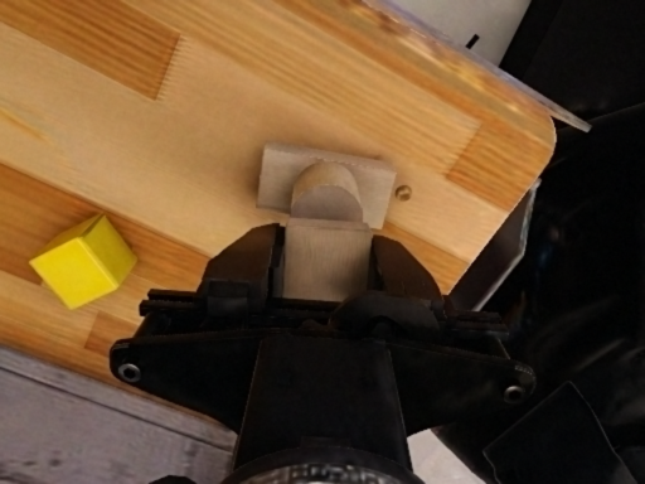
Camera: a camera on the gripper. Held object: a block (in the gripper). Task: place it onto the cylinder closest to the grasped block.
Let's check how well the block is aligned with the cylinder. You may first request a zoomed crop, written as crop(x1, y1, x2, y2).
crop(220, 160, 410, 350)
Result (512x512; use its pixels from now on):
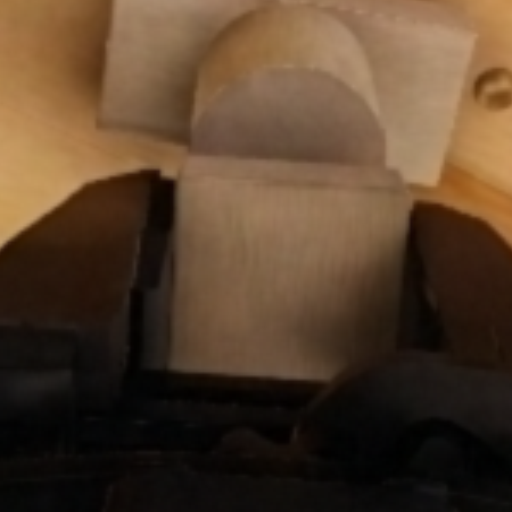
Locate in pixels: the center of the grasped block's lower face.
[284, 268]
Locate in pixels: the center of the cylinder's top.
[287, 158]
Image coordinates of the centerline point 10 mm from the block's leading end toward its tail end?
[285, 287]
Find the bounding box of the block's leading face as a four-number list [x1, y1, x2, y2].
[170, 153, 402, 380]
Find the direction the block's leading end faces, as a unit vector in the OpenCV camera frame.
[-0.01, -0.21, 0.98]
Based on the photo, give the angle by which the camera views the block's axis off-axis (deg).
14.4°
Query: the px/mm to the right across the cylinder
6.8
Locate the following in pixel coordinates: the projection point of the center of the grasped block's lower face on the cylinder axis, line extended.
[289, 211]
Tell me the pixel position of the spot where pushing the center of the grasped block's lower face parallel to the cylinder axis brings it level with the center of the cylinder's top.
[283, 212]
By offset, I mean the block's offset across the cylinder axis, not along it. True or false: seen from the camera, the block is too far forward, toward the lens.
False
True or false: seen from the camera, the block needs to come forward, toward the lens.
True
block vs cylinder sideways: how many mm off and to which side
0.9 mm, left
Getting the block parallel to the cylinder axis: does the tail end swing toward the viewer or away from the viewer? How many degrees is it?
away, 13.9°
